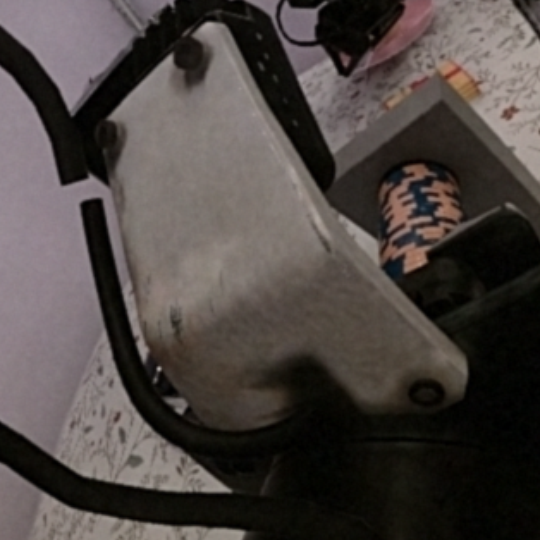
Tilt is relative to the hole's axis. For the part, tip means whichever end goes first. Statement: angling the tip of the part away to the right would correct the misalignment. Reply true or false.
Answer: true
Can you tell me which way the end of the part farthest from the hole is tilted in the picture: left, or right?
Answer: Right
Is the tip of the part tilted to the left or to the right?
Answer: The tip is tilted to the left.
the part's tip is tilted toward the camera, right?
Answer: no
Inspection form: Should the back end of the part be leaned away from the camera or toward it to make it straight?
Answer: The back end should be leaned 9° away from the camera.
